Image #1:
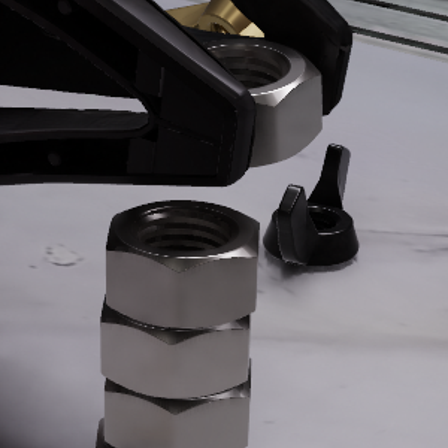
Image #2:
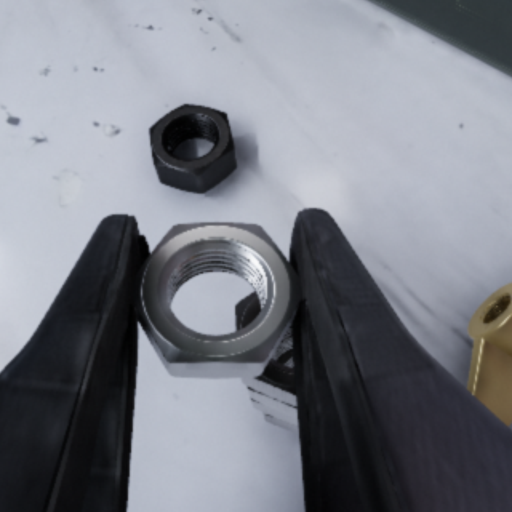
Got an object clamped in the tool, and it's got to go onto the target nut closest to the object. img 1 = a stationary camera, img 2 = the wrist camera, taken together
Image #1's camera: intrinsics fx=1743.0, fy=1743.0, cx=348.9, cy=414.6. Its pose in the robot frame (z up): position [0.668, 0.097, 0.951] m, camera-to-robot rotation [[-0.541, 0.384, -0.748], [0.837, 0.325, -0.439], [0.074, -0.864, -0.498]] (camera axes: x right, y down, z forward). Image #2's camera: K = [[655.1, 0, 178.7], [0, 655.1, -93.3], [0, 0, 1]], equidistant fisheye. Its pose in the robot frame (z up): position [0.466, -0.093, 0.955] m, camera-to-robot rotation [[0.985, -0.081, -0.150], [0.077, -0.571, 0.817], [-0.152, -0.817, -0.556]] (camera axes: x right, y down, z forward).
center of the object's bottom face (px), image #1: [239, 137]
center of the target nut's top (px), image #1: [186, 227]
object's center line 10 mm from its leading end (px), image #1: [236, 79]
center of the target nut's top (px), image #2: [301, 328]
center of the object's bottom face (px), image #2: [215, 313]
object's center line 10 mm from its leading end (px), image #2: [216, 293]
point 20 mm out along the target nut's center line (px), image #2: [301, 288]
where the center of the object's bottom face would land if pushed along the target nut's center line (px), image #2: [222, 332]
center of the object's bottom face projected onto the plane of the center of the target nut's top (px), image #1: [236, 200]

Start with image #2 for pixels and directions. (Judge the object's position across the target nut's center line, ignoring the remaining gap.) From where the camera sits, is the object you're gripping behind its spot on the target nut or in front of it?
Behind

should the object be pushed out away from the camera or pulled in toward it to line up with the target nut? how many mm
pulled in toward the camera, 1.8 mm

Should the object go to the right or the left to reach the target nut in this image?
The right

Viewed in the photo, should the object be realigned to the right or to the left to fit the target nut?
Right

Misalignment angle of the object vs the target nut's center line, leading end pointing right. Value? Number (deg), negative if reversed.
-7

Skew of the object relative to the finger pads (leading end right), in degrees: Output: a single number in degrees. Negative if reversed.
-1

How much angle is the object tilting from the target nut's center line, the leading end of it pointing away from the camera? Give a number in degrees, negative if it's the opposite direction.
2

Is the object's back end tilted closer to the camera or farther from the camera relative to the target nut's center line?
closer

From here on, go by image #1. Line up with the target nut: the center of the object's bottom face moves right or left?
left

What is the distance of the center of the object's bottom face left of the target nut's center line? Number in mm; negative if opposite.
-7.8

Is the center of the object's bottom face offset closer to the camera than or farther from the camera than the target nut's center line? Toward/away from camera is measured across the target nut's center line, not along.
farther
